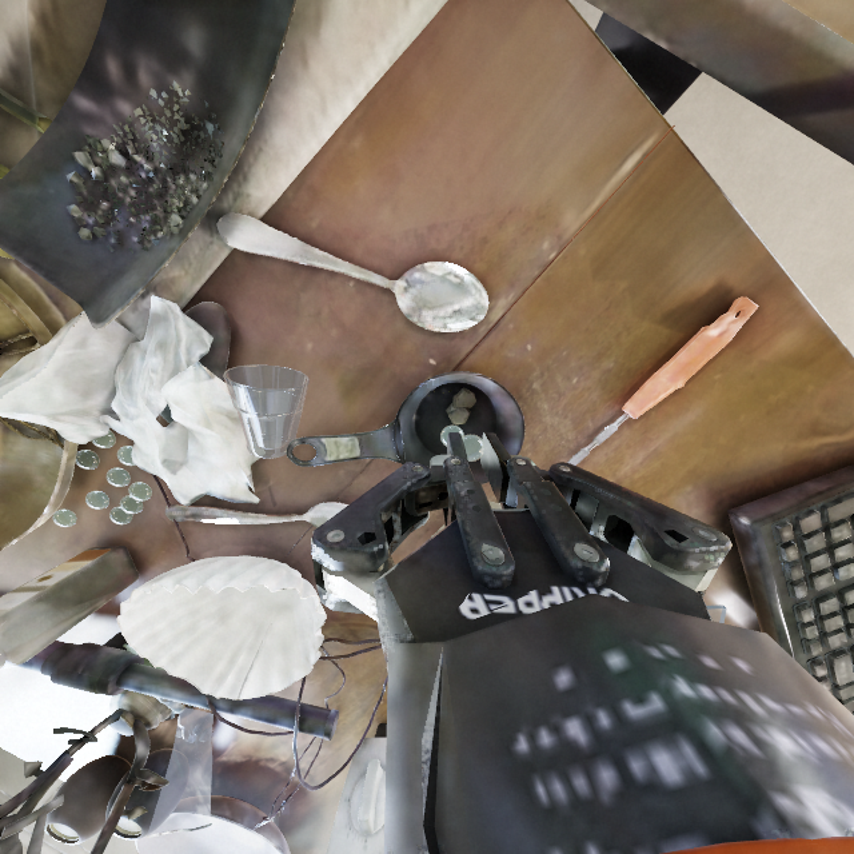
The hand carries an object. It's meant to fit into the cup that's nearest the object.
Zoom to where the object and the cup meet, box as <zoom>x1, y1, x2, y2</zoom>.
<zoom>350, 350, 580, 580</zoom>
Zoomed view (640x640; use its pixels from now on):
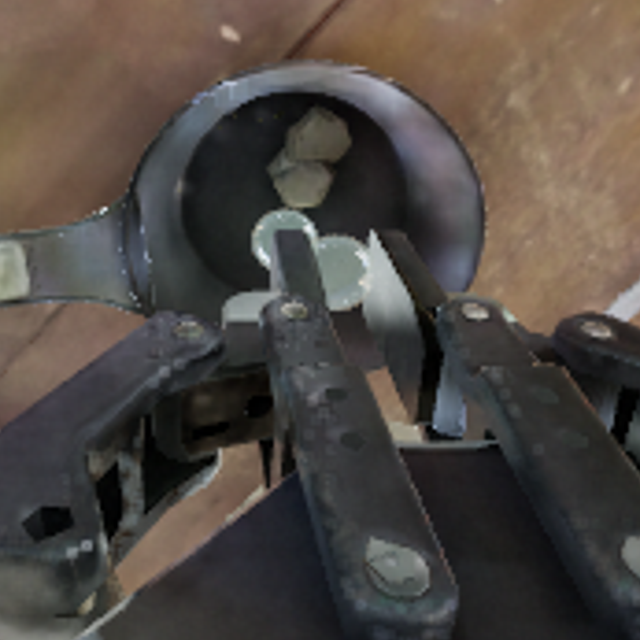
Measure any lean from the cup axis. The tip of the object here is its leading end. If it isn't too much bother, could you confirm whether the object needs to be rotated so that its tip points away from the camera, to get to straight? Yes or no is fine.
Yes
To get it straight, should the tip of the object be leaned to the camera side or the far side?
Lean it 14° to the far side.
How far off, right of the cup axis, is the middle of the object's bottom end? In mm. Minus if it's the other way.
5.4
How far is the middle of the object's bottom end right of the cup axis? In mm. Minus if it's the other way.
5.4
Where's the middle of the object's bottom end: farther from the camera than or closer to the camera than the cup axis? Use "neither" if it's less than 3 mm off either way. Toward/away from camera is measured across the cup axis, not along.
farther
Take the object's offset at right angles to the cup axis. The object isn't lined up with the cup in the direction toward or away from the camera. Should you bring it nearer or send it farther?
Nearer
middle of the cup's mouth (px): (302, 238)
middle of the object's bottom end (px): (331, 265)
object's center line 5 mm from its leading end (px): (335, 277)
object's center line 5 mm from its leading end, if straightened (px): (333, 272)
